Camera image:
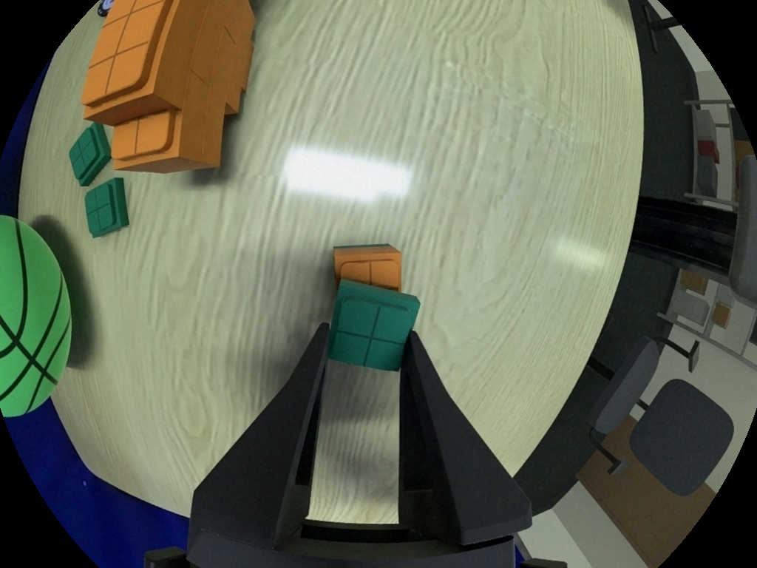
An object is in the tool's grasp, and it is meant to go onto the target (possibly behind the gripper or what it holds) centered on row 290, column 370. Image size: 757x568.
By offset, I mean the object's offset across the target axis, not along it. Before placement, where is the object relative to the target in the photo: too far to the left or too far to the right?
It's too far to the left.
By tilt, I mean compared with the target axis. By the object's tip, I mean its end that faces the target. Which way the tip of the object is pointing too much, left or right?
It points too much to the right.
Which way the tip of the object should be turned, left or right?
It should be turned to the left.
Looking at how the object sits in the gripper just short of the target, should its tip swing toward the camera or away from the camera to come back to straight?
Its tip should swing 4.3° toward the camera.
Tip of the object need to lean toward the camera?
Yes
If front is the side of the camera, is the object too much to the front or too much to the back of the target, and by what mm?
Too much to the back, 7.8 mm.
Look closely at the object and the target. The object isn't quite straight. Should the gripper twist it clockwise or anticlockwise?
anticlockwise
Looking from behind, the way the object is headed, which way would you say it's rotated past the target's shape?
Clockwise.
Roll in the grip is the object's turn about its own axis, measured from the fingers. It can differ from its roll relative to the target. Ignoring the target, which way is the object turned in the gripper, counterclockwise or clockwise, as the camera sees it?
It's turned clockwise in the gripper.
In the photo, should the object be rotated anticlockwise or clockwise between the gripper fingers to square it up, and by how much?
It should be rotated 7.1° anticlockwise between the fingers.
